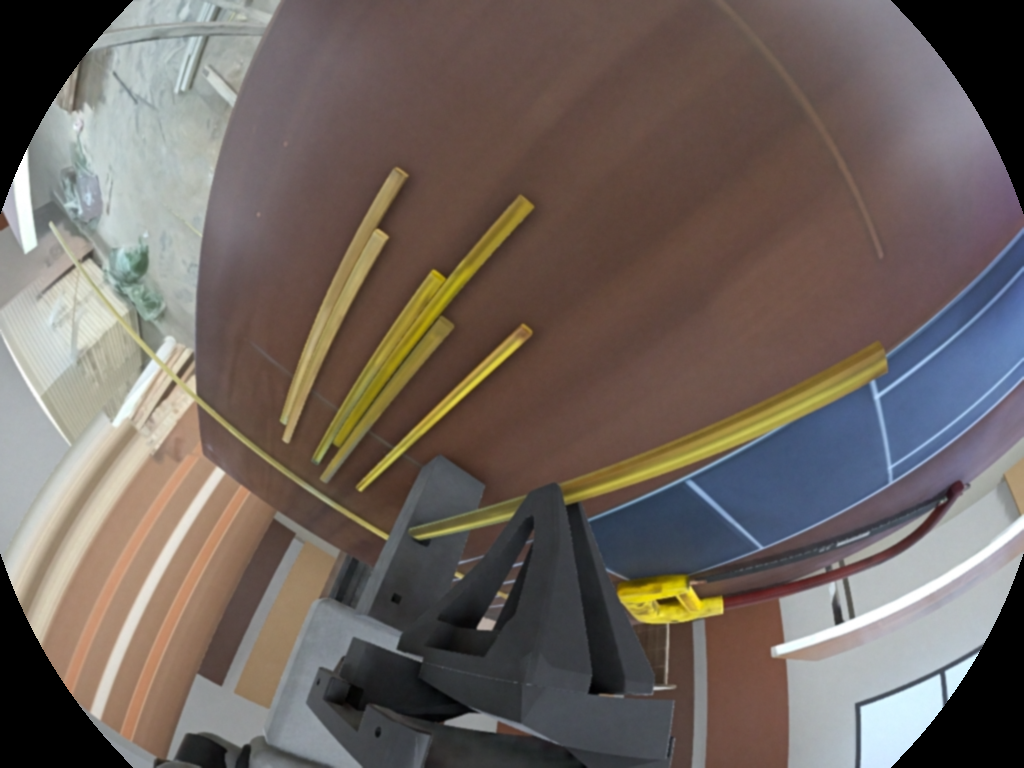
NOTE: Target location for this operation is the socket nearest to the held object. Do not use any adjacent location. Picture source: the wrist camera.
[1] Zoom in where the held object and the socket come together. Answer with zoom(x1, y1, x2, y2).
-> zoom(370, 470, 470, 570)
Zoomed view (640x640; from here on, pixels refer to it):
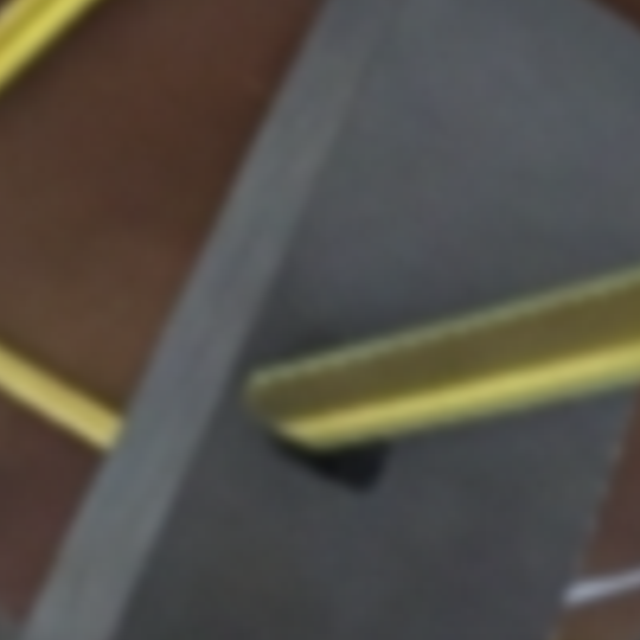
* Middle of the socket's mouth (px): (328, 440)
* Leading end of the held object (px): (288, 410)
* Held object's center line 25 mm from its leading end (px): (412, 382)
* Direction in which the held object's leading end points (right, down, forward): [-0.65, 0.42, 0.63]
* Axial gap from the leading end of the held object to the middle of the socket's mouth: 1.6 mm
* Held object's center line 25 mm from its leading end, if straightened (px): (406, 354)
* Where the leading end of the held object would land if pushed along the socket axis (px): (281, 413)

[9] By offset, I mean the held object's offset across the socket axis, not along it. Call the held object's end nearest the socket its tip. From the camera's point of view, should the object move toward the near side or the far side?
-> Toward the far side.

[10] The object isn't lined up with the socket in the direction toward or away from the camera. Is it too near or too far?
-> Too near

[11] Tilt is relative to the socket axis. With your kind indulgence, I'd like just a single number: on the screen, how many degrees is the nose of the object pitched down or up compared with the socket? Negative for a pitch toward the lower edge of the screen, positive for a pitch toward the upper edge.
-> +6°

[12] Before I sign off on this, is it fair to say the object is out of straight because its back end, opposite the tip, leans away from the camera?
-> No
